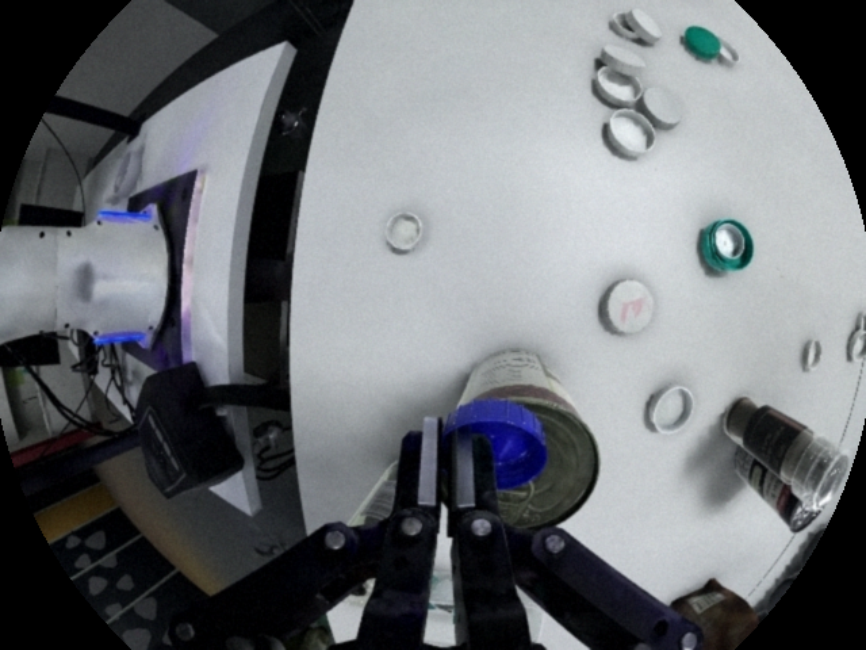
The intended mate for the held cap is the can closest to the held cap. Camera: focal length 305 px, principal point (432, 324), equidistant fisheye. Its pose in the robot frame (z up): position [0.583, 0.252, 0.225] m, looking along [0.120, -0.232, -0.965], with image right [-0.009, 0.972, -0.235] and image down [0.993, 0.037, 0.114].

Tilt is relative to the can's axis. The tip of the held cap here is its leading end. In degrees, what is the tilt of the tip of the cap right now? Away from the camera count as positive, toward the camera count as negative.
-19.1°
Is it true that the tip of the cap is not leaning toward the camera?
No
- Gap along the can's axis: 8.3 mm
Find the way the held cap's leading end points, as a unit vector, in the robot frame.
[-0.33, -0.01, -0.95]
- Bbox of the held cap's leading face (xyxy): [442, 396, 544, 467]
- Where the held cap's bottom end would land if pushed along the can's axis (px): (493, 427)
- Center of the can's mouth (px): (516, 478)
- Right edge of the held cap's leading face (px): (544, 436)
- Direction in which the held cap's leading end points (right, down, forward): [0.22, -0.43, 0.87]
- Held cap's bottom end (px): (492, 436)
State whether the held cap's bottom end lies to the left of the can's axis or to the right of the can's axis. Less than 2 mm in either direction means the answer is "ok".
Left
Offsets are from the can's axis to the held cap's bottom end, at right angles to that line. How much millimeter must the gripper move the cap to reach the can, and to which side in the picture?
10.3 mm to the right
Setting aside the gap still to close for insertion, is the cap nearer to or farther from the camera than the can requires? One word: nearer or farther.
nearer
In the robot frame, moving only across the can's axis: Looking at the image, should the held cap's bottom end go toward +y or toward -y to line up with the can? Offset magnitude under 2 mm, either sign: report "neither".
+y
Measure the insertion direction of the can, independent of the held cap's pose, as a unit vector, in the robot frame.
[0.00, 0.00, -1.00]
